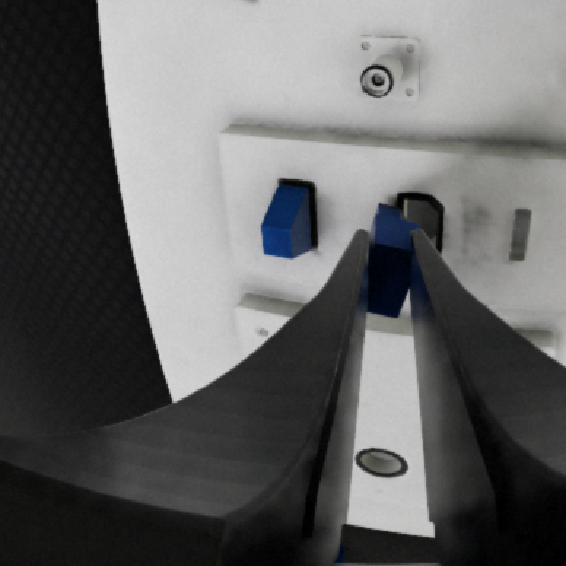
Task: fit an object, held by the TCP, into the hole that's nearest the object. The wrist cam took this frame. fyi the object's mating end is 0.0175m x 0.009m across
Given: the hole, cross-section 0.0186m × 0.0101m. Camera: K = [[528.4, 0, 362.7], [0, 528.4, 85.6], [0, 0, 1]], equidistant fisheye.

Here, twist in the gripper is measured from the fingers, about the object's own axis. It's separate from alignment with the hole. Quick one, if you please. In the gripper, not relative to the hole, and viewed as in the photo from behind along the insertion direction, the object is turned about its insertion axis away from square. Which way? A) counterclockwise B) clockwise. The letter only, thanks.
B
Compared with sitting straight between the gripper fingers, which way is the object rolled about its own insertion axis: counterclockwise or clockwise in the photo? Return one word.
clockwise
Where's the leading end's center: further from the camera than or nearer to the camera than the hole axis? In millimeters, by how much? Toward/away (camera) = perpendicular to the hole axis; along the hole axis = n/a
further, 2.4 mm
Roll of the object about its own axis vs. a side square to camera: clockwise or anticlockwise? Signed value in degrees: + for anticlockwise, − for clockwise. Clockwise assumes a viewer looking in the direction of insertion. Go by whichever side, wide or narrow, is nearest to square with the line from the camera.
-17
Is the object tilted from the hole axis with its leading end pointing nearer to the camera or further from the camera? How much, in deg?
further, 3°
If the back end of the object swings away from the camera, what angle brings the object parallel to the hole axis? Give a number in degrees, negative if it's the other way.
3
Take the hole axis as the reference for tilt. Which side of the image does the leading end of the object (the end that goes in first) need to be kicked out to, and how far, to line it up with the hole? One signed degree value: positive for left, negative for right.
-11°
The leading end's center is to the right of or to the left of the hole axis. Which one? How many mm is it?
left, 8.9 mm
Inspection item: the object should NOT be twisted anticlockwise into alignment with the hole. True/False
False
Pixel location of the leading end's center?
(385, 232)
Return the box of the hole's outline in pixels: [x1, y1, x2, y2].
[401, 199, 437, 256]
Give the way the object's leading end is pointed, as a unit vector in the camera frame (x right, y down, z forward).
[0.03, -0.24, 0.97]
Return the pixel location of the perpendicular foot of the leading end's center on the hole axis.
(418, 235)
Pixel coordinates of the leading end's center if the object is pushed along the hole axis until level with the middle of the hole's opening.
(388, 226)
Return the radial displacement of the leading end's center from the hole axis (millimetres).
9.2 mm
